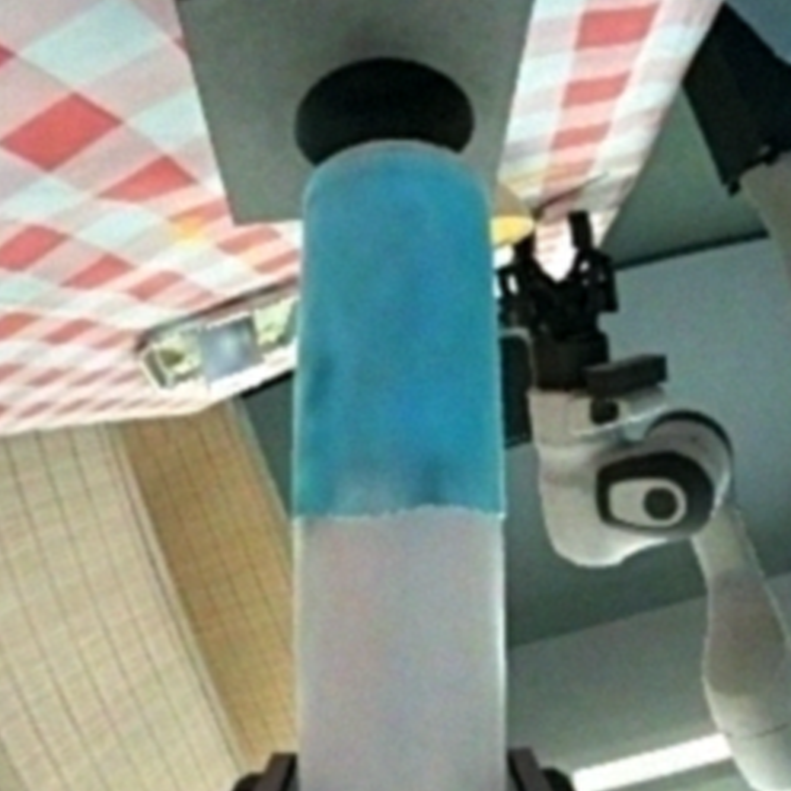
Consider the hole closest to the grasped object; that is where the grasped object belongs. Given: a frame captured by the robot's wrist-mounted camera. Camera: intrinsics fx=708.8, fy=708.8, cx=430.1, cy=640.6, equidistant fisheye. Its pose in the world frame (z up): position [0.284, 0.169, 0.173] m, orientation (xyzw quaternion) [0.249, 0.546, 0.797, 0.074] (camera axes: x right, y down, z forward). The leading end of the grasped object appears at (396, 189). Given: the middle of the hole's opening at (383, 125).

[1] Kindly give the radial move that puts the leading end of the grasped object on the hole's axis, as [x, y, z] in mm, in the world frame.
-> [-0.7, -4.9, -2.5]

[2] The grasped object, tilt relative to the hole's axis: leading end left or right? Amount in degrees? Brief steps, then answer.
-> Leading end at (396, 189)
50 mm back along its center line: (396, 368)
If it were straight, that would be at (409, 356)
The difference has a component of 13.4 px left
At about 4.61 px/mm, that's 13.4 / 4.61 = 2.9 mm
Its back end leans asin(2.9 / 50) = 3° that way, so its leading end points right
Answer: right, 3°

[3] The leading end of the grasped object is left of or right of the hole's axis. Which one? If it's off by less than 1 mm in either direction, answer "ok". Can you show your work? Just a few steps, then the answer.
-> Leading end at (396, 189), hole at (383, 125)
Gap along the axis ≈ 19.4 mm
Pushed straight in, it lands at (393, 139)
Its miss has a component of 8.4 px right
Scale that way ≈ 3.92 px/mm
Offset = 8.4 / 3.92 = 2.1 mm
Answer: right

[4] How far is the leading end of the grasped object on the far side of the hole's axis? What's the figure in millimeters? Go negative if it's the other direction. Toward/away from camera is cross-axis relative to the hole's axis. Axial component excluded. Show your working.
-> Leading end at (396, 189), hole at (383, 125)
Gap along the axis ≈ 19.4 mm
Pushed straight in, it lands at (393, 139)
Its miss has a component of 13.8 px away from the camera
Scale that way ≈ 2.67 px/mm
Offset = 13.8 / 2.67 = 5.2 mm
Answer: 5.2

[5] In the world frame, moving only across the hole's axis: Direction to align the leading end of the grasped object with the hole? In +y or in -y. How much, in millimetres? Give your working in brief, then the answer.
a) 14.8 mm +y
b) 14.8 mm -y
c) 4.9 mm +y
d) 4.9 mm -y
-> Move right ≈ -2.1 mm, along [-0.87, 0.42, 0.25]
Move away from the camera ≈ -5.1 mm, along [0.49, 0.78, 0.39]
y: -2.1 × 0.42 + -5.1 × 0.78 = -4.9 mm
Answer: d

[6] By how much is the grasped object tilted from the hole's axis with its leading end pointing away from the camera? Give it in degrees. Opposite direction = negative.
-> -7

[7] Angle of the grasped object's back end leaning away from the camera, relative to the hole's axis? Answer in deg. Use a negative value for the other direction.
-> 7

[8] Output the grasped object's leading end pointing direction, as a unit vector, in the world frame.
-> [-0.14, 0.38, -0.91]

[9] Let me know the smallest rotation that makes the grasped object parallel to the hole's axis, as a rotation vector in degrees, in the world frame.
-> [4, -6, -3]
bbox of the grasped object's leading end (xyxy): [308, 135, 484, 233]
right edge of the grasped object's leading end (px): (484, 189)
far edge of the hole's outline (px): (388, 184)
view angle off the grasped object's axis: 54°
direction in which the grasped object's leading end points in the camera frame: [-0.02, -1.00, 0.00]
